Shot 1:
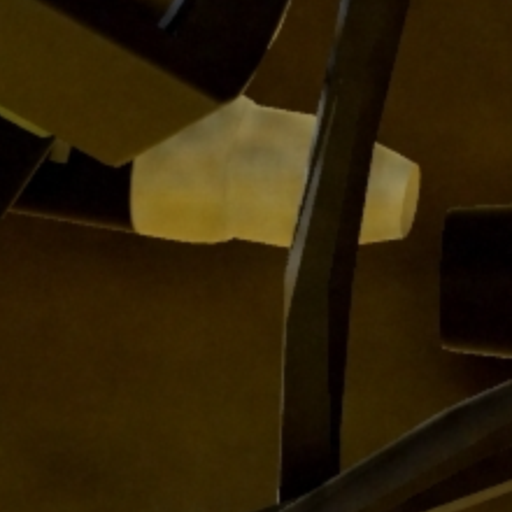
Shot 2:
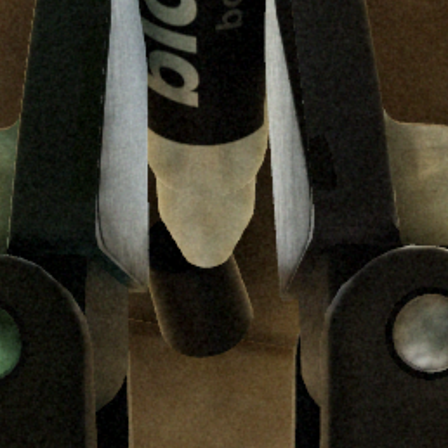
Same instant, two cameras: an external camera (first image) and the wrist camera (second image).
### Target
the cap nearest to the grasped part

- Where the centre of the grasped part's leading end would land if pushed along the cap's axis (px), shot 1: (450, 202)
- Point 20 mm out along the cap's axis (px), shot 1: (261, 271)
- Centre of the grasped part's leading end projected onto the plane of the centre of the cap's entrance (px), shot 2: (211, 265)
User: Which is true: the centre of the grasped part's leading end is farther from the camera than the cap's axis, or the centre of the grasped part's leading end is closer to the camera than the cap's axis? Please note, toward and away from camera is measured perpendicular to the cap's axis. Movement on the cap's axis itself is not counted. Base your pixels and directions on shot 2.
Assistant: Closer
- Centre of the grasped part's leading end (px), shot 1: (410, 200)
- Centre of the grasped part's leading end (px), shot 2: (206, 248)
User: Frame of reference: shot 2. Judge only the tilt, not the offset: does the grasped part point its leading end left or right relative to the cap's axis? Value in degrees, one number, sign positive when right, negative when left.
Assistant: -10
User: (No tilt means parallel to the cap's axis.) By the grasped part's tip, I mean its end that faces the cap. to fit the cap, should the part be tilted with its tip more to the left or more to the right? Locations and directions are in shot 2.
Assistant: right
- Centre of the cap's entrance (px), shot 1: (447, 278)
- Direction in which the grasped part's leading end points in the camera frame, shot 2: [0.03, 0.71, 0.70]
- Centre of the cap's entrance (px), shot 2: (182, 241)
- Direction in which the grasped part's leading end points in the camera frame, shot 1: [0.97, 0.18, -0.15]
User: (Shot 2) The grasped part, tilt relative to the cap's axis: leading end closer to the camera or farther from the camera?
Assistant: Farther
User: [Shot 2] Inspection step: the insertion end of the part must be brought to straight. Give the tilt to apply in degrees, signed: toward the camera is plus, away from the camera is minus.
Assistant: 3°
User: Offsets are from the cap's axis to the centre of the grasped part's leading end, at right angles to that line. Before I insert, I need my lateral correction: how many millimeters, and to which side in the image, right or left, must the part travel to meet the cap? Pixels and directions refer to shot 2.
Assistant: 3.7 mm, left
